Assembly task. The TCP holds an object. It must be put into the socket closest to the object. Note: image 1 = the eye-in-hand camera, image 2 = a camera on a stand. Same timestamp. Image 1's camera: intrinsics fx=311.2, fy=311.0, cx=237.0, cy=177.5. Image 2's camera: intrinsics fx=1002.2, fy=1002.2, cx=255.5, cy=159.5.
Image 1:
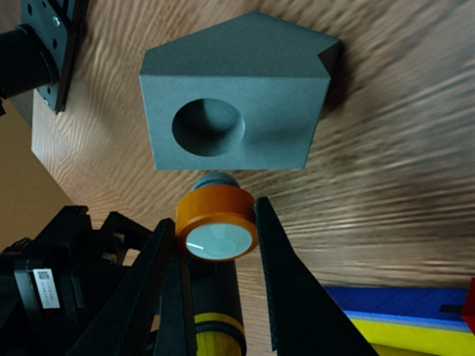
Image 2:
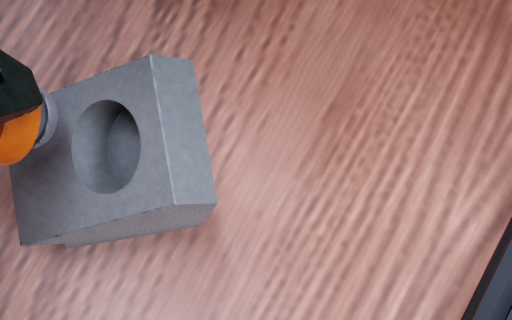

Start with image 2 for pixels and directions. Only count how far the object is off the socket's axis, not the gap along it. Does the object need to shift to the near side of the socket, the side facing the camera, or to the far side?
near
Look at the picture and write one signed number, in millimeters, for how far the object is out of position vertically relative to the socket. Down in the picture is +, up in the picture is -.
-8.9 mm
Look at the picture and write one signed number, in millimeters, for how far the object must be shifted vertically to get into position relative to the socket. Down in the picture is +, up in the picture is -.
+8.9 mm
